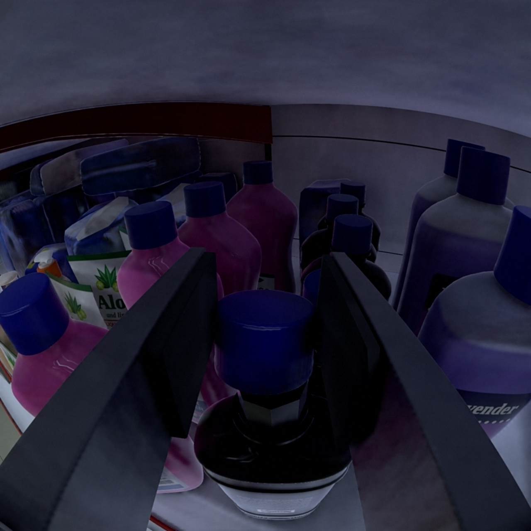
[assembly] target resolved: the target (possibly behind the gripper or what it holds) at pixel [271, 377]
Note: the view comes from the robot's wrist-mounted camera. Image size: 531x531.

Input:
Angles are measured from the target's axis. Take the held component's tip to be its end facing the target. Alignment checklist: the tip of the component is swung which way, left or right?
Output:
left

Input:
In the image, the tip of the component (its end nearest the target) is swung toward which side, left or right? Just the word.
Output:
left

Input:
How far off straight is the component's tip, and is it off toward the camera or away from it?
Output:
16°, toward the camera

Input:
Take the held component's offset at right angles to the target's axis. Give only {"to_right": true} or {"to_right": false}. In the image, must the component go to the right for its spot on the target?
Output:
{"to_right": true}

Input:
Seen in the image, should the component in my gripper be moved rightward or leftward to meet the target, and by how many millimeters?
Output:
Rightward, 2.1 mm
